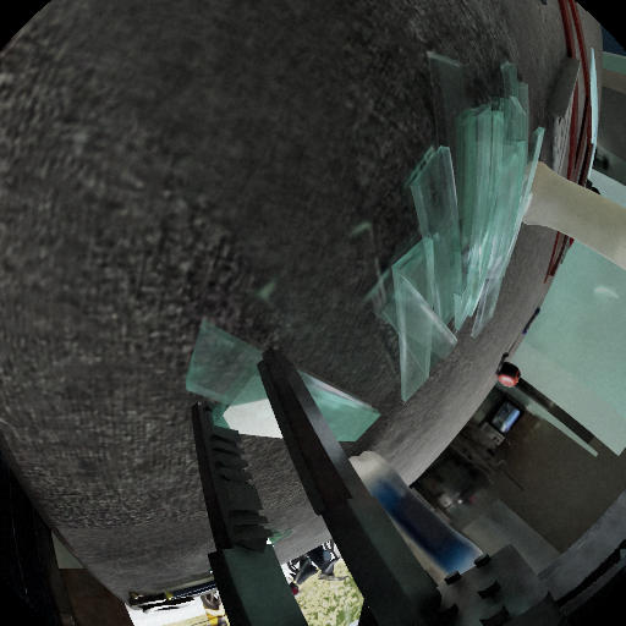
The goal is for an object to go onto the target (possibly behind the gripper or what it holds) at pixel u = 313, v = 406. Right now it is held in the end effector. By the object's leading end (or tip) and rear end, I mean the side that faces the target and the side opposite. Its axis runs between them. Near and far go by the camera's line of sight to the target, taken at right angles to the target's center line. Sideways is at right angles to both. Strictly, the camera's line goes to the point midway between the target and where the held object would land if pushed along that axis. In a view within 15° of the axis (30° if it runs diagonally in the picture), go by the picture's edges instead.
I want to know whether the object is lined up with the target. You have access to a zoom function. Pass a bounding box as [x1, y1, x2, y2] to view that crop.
[160, 190, 470, 500]
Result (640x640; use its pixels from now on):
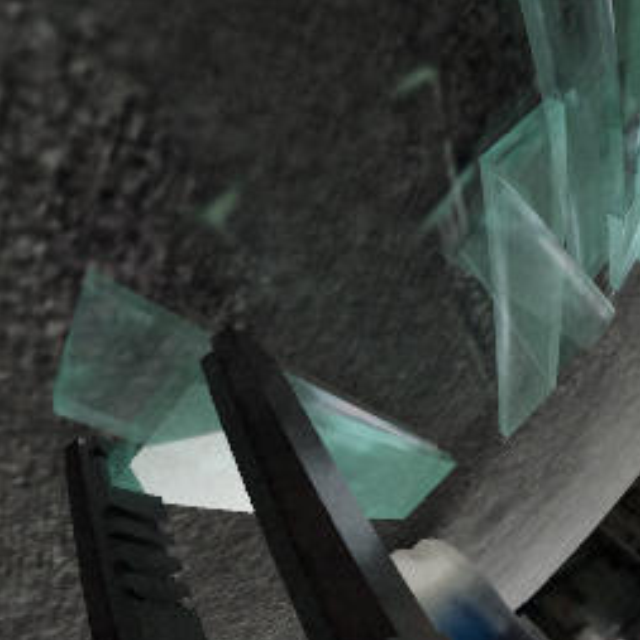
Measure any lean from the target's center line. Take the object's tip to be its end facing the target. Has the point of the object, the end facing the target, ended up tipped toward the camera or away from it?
Toward the camera
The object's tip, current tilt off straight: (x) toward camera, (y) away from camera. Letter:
x
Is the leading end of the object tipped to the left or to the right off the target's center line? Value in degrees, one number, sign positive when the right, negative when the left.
-0.1
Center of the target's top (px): (316, 447)
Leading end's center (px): (335, 467)
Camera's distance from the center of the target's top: 13.4 cm
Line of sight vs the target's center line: 62.1 degrees
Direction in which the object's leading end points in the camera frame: [-0.58, -0.53, 0.62]
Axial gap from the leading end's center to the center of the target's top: 6.9 mm
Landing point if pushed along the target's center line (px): (317, 446)
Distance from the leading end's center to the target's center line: 0.2 mm
